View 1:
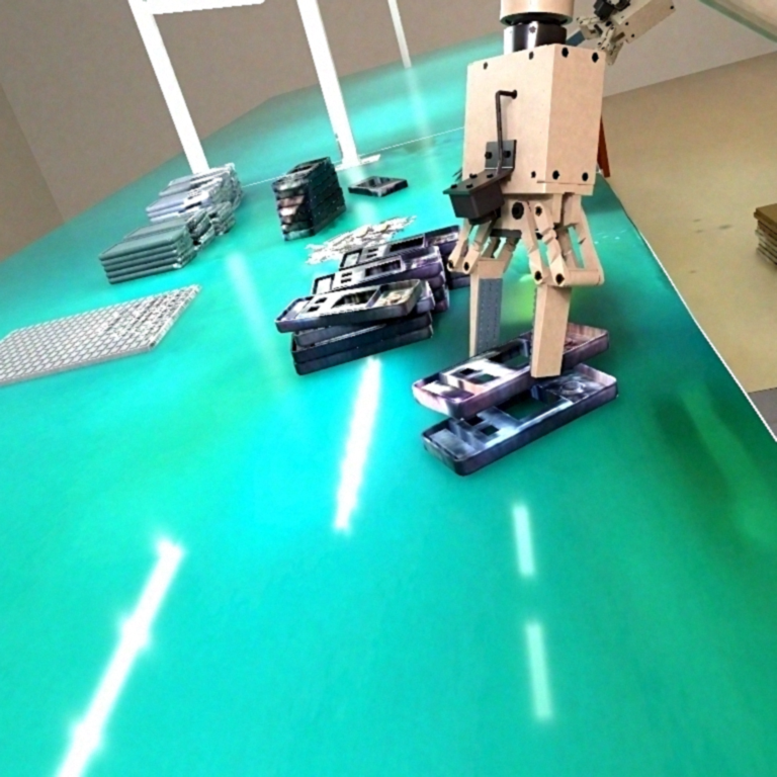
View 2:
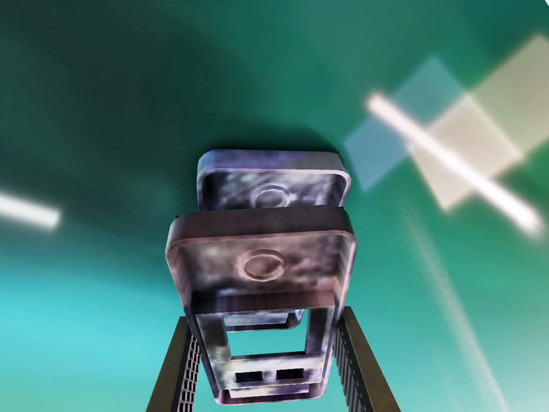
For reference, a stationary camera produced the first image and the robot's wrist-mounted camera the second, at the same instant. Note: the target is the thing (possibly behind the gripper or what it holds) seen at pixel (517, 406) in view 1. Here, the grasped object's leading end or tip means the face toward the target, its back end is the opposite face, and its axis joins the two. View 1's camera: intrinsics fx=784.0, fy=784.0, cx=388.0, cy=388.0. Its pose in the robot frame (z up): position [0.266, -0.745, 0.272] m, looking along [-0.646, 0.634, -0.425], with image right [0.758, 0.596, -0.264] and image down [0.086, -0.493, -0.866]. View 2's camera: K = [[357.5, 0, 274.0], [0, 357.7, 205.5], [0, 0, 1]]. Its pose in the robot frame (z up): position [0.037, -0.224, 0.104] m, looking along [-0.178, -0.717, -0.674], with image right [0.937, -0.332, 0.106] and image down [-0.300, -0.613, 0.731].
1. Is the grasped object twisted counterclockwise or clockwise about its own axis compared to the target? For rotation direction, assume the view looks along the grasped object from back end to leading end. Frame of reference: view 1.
counterclockwise

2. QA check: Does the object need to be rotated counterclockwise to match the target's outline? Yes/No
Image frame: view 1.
No

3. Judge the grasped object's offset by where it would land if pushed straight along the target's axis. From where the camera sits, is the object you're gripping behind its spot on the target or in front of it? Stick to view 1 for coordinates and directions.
Behind

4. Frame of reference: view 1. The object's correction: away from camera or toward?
Toward the camera.

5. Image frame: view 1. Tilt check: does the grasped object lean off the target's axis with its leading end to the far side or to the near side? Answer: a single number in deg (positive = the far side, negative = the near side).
-4.4

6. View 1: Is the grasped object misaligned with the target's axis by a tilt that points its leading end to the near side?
yes

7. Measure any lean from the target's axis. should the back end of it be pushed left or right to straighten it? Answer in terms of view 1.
left

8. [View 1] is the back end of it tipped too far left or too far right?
right

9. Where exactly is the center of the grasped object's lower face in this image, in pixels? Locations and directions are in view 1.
(513,374)

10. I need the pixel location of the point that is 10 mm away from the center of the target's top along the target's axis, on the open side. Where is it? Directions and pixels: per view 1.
(514,393)

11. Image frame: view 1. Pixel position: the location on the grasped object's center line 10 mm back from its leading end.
(511,360)

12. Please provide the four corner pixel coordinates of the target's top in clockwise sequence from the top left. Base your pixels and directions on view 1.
(415,432), (569,357), (621,379), (457,464)

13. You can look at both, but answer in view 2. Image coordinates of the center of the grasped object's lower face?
(266,317)

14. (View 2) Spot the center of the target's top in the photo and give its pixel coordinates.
(262,273)

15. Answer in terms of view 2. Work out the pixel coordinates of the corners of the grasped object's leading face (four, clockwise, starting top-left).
(167,211), (351,201), (319,375), (218,382)

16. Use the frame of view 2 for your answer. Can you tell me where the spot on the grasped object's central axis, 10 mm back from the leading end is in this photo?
(267,340)

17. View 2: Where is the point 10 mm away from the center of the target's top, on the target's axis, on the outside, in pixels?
(264,292)

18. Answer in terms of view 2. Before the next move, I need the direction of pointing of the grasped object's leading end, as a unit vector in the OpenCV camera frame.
[-0.07, -0.68, 0.73]

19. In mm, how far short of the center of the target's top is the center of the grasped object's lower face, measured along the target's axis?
23.4 mm

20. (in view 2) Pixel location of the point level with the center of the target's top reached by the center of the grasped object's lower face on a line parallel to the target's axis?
(261,270)

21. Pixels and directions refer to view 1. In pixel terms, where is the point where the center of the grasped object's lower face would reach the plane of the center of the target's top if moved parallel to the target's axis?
(520,404)
